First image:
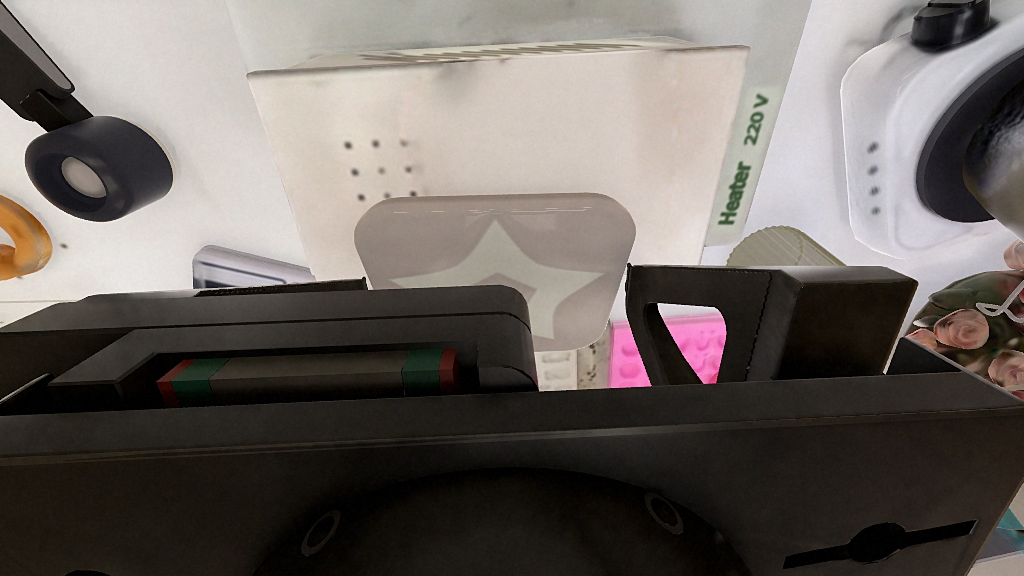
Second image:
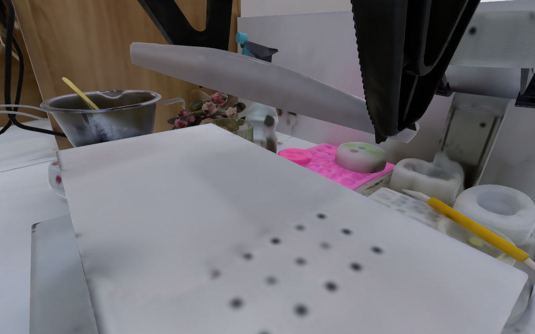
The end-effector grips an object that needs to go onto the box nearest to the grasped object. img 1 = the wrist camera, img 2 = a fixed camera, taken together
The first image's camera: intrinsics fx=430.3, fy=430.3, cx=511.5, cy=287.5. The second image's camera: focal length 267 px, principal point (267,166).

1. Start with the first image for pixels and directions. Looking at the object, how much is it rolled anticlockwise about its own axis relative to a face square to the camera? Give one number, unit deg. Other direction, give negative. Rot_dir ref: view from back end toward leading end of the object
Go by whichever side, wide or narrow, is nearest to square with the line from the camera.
1
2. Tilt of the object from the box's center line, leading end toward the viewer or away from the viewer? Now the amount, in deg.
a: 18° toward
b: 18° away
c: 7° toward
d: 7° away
a
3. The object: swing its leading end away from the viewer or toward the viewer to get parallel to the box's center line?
Away
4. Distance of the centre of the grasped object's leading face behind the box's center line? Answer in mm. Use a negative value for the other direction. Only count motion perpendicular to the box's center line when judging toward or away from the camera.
20.5
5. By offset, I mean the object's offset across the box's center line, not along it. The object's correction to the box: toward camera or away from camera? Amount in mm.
Toward camera, 20.5 mm.
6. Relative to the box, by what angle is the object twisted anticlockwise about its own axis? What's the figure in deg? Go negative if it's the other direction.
-2
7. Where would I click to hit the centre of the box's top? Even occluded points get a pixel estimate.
(505,187)
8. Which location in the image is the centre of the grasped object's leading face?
(497,281)
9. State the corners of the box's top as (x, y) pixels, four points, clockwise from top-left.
(240,71), (755,45), (699,271), (319,293)
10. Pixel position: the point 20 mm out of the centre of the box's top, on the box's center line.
(507,210)
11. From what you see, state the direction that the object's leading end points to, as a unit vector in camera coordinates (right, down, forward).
[-0.04, -0.80, 0.60]
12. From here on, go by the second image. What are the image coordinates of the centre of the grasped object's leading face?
(267,102)
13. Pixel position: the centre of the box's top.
(212,191)
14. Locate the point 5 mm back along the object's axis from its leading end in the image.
(271,87)
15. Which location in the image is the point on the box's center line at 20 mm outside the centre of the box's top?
(208,137)
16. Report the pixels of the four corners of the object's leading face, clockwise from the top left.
(122,60), (277,104), (423,147), (233,96)
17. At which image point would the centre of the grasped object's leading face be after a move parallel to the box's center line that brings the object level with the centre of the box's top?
(266,179)
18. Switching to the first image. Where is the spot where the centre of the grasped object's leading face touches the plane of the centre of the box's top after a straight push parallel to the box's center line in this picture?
(496,238)
